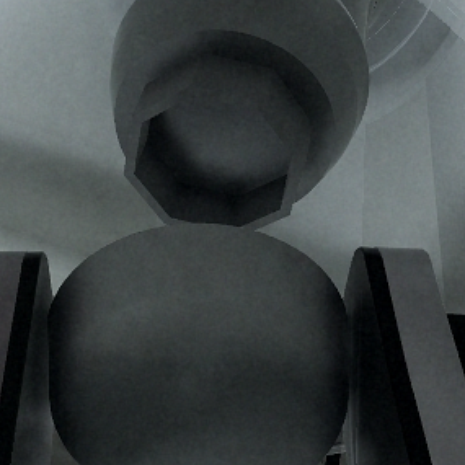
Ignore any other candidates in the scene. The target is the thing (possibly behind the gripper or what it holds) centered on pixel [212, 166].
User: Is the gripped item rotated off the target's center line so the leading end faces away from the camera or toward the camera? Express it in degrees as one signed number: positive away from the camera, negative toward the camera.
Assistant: 3
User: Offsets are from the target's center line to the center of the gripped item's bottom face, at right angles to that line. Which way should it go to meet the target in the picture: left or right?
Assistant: Left
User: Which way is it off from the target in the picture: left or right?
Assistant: Right
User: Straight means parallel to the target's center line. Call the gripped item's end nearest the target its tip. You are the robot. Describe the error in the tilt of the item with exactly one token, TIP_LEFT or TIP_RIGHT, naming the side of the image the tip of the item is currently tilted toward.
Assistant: TIP_LEFT
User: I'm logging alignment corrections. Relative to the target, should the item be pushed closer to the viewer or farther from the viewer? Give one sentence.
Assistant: It should be pushed farther from the viewer.
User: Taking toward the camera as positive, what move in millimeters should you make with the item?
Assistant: -4.5 mm
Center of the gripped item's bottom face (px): x=196, y=341
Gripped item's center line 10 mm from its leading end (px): x=198, y=415
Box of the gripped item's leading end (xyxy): [46, 224, 348, 438]
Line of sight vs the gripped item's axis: 45 deg
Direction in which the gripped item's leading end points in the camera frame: [0.02, -0.64, 0.77]
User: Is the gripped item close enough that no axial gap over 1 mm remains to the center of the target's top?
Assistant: No
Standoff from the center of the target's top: 35.9 mm
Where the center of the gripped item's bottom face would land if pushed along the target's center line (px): x=246, y=146
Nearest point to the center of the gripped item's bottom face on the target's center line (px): x=155, y=360
